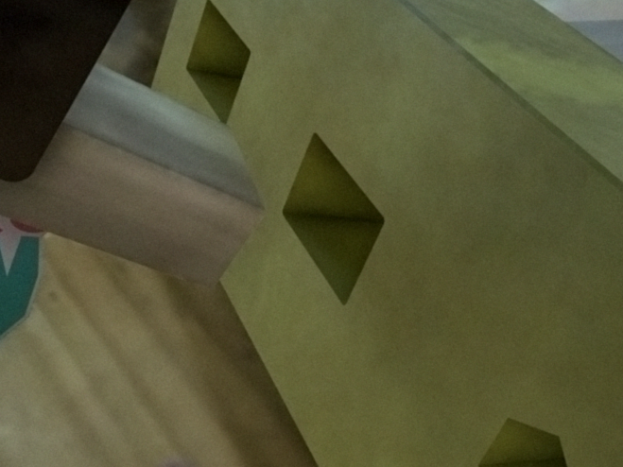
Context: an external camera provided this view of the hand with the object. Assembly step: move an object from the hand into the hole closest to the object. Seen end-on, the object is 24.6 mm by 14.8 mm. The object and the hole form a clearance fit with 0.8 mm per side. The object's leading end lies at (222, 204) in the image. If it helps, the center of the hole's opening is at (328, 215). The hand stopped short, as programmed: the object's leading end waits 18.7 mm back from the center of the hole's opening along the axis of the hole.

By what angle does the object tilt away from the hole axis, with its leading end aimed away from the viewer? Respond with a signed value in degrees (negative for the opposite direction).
1
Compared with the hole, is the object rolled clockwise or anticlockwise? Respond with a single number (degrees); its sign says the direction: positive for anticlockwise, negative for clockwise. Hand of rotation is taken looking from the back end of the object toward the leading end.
-1
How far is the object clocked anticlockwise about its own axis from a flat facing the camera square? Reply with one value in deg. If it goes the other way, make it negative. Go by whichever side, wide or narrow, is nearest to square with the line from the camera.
-25
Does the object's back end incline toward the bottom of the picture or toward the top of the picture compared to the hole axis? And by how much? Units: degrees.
up, 15°
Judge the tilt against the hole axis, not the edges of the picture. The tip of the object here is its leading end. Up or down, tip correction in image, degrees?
Up 15°
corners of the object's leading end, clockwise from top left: (230, 125), (269, 212), (212, 292), (183, 198)
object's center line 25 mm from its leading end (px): (64, 139)
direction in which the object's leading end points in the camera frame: [0.78, 0.32, 0.54]
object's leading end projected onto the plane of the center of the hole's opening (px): (328, 214)
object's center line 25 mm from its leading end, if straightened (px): (53, 188)
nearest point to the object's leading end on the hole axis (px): (222, 205)
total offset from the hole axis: 0.2 mm
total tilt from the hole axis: 16°
